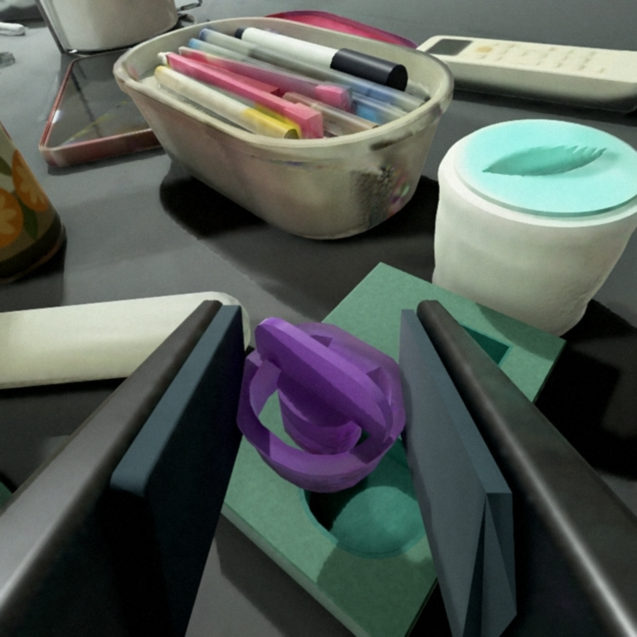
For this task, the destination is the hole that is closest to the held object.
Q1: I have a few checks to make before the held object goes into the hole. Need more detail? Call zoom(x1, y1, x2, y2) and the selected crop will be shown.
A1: zoom(210, 287, 560, 637)
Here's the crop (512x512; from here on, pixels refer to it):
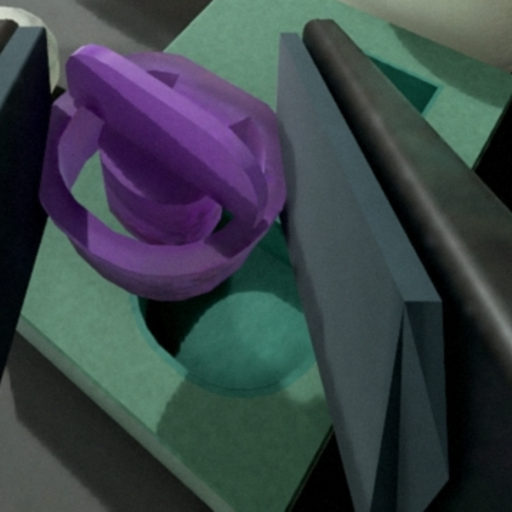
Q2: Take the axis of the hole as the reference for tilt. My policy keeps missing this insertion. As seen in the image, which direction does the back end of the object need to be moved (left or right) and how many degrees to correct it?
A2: Left, 4 degrees
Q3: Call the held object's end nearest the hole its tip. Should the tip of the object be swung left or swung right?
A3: It should be swung right.
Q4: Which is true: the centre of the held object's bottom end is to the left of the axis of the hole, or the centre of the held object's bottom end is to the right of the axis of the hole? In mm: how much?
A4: 9 mm left
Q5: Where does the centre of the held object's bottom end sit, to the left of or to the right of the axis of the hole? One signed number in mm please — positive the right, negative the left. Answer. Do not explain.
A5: -9
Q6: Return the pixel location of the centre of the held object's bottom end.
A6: (162, 198)
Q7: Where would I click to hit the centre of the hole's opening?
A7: (232, 283)
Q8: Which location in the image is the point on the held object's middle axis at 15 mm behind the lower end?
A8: (161, 131)
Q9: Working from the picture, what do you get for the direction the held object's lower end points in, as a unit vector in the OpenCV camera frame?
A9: [0.01, 0.66, 0.75]
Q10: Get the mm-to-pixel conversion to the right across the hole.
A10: 6.4
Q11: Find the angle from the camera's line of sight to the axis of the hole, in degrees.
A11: 22
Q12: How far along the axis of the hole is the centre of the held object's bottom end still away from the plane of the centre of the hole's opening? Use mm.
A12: 28 mm
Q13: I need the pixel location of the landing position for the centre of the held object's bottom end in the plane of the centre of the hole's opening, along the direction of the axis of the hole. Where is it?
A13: (177, 283)
